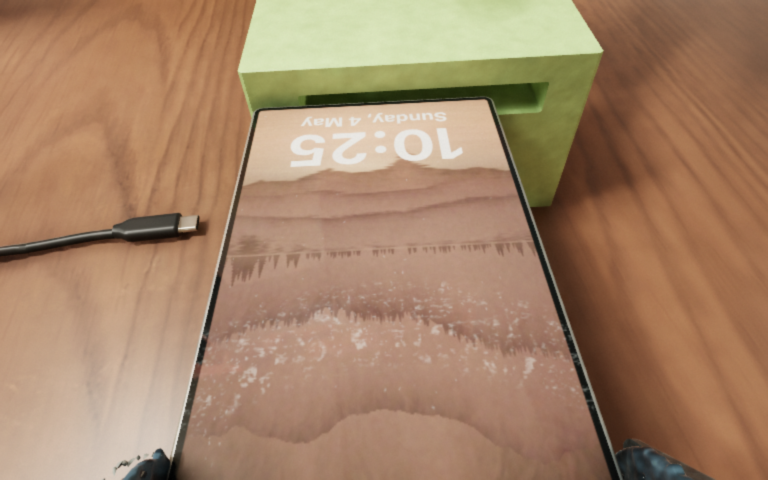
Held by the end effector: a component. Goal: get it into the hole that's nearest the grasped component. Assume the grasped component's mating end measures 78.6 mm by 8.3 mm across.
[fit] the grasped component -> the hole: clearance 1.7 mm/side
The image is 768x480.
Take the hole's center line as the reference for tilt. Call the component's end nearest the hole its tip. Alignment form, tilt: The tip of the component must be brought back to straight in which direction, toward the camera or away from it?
The tip must be brought back 2° toward the camera.
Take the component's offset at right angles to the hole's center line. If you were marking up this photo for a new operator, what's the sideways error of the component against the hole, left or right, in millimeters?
Left, 16 mm
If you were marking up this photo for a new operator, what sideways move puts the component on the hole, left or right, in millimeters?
Right, 16 mm
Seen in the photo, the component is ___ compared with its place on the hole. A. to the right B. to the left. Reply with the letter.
B
